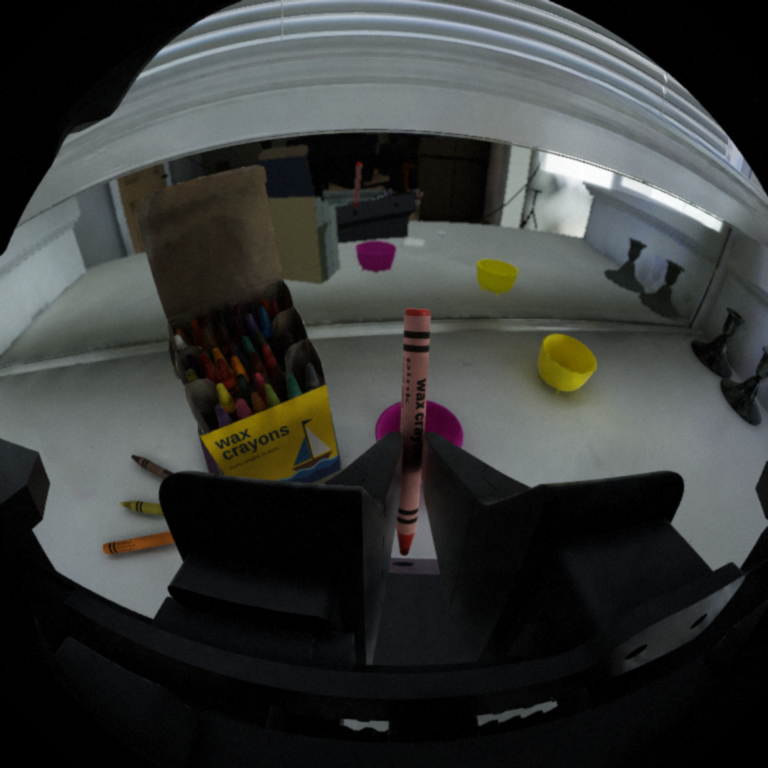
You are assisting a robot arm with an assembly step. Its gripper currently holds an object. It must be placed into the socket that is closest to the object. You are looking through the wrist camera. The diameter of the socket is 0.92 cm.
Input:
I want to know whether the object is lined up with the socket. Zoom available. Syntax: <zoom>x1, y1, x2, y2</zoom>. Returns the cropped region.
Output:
<zoom>340, 490, 440, 590</zoom>
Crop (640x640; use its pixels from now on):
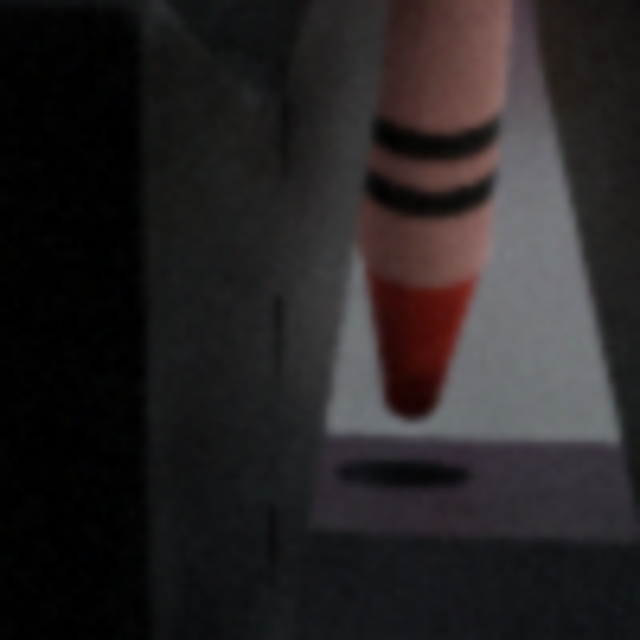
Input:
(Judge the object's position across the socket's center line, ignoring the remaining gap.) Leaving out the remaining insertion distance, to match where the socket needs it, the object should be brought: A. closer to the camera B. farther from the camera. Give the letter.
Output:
B
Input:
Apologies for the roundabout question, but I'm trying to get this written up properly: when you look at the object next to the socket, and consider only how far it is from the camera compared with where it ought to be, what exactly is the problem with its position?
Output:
It's too close to the camera
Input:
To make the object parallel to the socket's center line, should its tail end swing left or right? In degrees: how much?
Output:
1° left
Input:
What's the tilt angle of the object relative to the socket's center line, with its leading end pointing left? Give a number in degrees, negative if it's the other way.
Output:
+1
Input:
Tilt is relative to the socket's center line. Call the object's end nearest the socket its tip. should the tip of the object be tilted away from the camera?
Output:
no
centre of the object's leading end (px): (410, 407)
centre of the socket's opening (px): (403, 474)
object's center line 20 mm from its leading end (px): (429, 156)
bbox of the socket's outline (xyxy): [333, 460, 473, 488]
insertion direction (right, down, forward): [-0.04, 0.95, -0.32]
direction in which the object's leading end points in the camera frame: [-0.02, 0.97, 0.24]
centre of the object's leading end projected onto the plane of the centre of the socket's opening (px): (406, 501)
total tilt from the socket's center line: 33°
